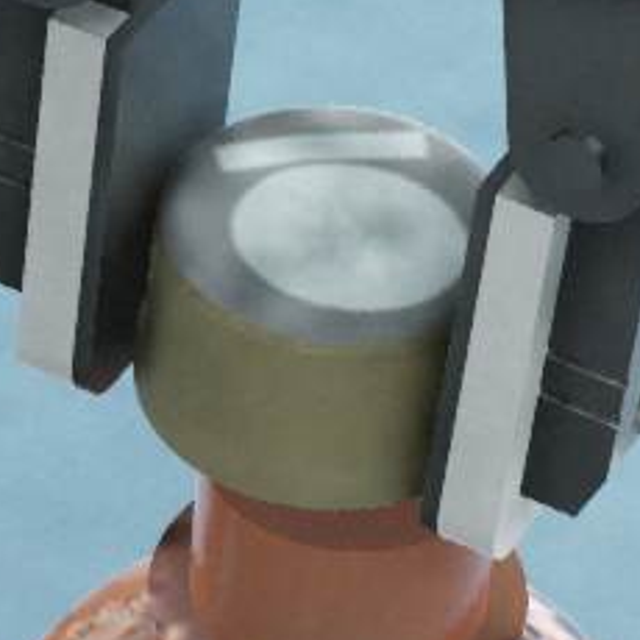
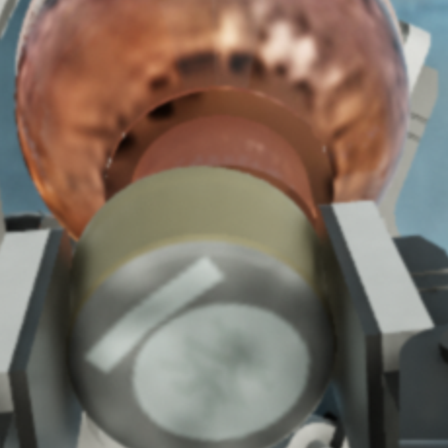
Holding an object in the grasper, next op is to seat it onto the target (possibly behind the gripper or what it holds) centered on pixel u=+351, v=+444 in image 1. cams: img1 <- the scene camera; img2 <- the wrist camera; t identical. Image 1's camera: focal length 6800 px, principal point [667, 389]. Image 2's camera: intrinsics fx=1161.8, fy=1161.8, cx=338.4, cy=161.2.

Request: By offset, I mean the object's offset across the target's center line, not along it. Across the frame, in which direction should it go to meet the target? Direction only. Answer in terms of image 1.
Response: right
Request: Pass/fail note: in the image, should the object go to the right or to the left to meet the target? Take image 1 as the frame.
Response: To the right
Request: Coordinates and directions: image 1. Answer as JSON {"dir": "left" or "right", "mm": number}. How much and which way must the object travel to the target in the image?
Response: {"dir": "right", "mm": 3}
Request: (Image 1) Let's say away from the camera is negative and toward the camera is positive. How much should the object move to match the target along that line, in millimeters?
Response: +1 mm
